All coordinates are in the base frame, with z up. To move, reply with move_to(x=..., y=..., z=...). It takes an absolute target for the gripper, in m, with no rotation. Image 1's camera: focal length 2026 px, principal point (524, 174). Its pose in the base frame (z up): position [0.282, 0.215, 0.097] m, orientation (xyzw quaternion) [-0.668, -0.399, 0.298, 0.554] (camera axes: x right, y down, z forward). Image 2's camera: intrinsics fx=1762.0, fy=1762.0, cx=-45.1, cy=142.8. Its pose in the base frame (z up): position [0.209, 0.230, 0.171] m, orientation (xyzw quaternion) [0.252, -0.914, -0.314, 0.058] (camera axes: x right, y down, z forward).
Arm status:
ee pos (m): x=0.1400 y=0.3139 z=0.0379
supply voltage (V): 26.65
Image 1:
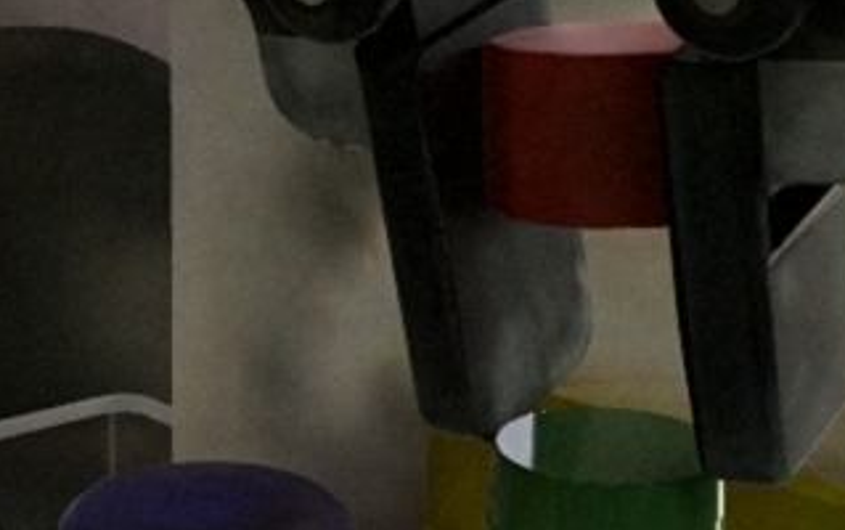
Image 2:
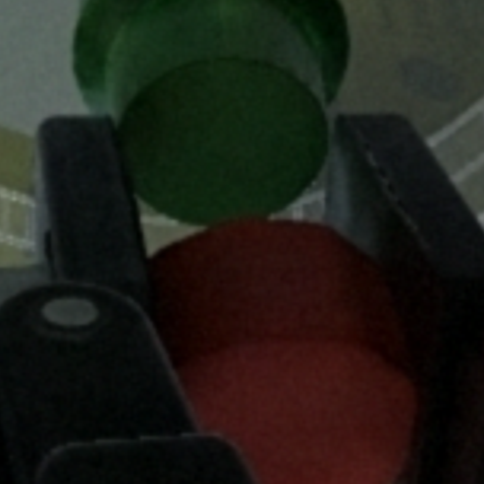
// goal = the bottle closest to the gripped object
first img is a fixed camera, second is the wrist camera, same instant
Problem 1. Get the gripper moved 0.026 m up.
move_to(x=0.1400, y=0.3139, z=0.0639)
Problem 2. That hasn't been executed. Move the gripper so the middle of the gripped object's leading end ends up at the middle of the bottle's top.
move_to(x=0.1425, y=0.3121, z=0.0169)
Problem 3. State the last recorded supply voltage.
26.65 V
